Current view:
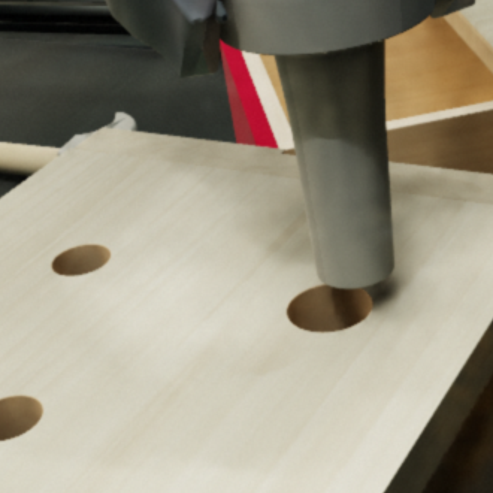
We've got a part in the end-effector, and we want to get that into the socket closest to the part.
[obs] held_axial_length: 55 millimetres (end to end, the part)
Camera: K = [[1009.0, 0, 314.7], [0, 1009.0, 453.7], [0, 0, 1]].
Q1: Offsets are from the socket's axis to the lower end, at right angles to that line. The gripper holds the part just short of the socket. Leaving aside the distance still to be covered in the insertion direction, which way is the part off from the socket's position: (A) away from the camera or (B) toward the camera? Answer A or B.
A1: A
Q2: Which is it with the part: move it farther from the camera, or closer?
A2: Move it closer to the camera, 3 mm.
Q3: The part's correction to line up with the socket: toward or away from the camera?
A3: Toward
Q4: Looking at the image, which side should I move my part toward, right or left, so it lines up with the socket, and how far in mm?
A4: Left, 6 mm
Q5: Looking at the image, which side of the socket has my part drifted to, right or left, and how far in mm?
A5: Right, 6 mm
